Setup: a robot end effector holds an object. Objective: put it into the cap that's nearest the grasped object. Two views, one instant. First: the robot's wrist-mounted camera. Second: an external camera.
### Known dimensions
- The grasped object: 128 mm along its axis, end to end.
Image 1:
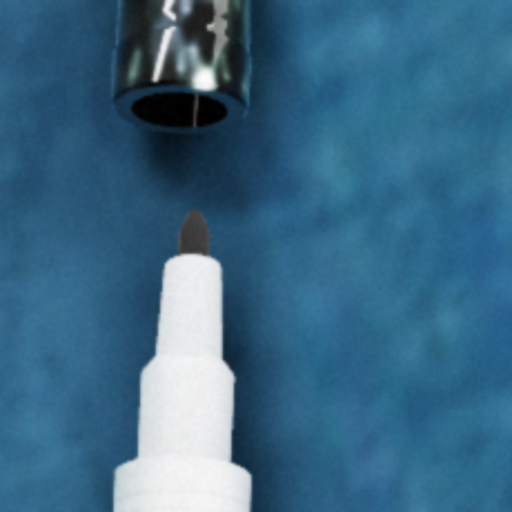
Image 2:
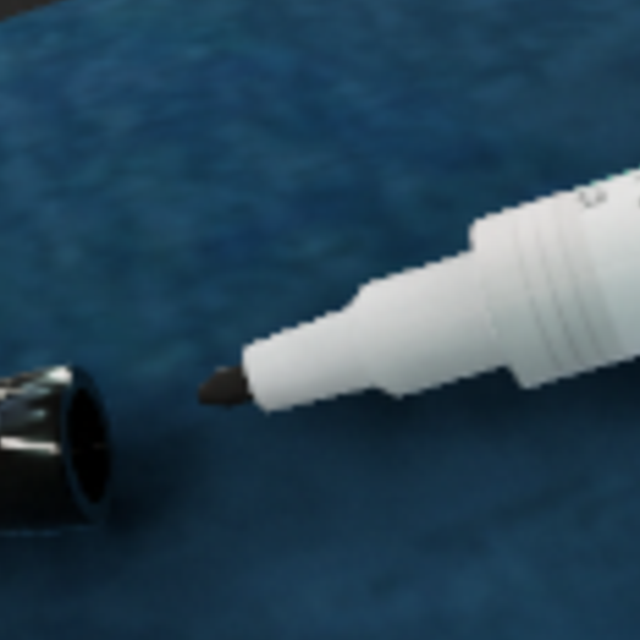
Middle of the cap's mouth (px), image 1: (179,110)
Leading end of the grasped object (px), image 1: (195,212)
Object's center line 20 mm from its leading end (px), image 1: (187,379)
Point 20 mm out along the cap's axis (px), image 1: (171,289)
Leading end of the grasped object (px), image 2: (199,396)
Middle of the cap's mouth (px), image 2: (88,445)
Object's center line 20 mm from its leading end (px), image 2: (387,339)
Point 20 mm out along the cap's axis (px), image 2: (285,417)
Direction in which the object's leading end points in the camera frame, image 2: [-0.93, 0.28, 0.22]
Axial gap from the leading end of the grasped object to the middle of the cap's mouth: 11.7 mm
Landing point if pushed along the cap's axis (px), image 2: (85,413)
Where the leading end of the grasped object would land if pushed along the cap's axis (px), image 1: (200,104)
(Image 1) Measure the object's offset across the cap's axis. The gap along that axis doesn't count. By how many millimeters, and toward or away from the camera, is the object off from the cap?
2.1 mm toward the camera.
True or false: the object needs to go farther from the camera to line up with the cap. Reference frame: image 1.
True
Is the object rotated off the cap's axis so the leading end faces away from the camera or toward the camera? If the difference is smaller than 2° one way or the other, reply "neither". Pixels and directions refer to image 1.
Away
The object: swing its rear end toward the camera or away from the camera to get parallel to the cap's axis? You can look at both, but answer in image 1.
Away
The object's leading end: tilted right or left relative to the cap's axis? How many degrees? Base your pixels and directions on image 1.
0°
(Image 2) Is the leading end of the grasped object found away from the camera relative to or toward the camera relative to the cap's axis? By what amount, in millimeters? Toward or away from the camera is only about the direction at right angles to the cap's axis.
0.3 mm away
